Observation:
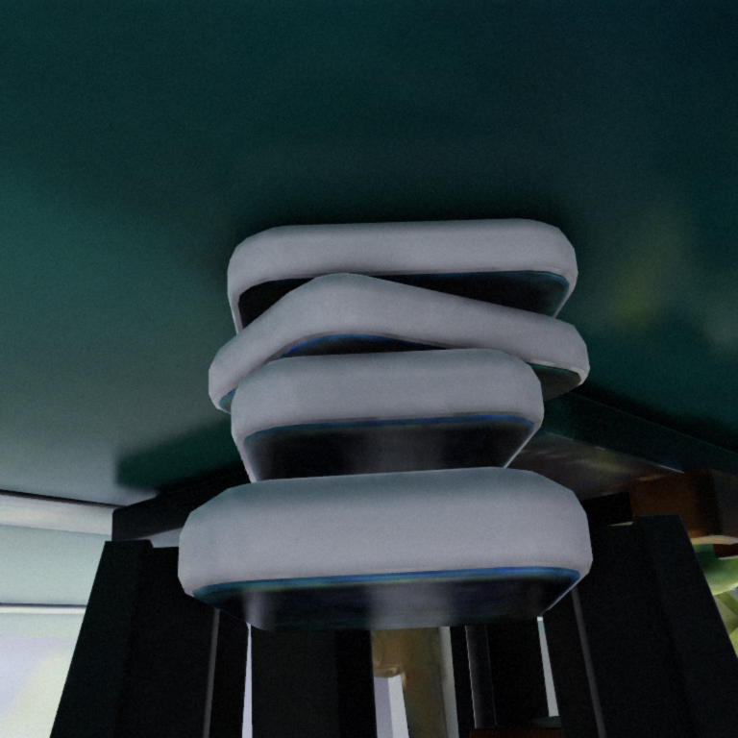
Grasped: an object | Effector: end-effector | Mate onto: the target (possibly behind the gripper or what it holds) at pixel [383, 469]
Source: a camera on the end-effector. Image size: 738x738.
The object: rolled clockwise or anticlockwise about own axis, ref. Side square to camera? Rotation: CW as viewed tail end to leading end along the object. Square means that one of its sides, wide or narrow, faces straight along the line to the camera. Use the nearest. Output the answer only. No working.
Anticlockwise

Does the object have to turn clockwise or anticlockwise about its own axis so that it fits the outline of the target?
Clockwise

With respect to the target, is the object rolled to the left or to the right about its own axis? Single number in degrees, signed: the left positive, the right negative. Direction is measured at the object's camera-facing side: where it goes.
6.3

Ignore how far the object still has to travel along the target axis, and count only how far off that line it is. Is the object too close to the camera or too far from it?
Too close

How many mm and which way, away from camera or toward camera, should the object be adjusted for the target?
19.5 mm away from the camera.

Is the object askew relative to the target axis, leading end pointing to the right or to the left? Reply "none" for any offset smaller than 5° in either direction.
none

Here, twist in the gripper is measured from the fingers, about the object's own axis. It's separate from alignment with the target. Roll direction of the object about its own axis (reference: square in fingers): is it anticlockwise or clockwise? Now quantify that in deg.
Anticlockwise, 2.7°

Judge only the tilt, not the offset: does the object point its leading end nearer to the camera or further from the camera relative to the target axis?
Further

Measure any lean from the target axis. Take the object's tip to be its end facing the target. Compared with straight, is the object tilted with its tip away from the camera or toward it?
It's tilted with its tip away from the camera.

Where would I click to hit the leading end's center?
(388,510)

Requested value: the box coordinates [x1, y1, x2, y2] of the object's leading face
[206, 450, 549, 550]

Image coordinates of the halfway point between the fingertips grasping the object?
(393,580)

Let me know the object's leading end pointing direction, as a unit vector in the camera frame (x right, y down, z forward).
[-0.04, -0.93, 0.37]

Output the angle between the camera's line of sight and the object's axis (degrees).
77.5°

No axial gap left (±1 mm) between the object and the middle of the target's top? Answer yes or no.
No

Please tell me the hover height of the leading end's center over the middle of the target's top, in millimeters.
9.0 mm

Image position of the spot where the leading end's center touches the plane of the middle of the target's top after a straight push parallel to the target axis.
(382,431)

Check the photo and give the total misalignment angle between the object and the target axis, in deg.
2.8°
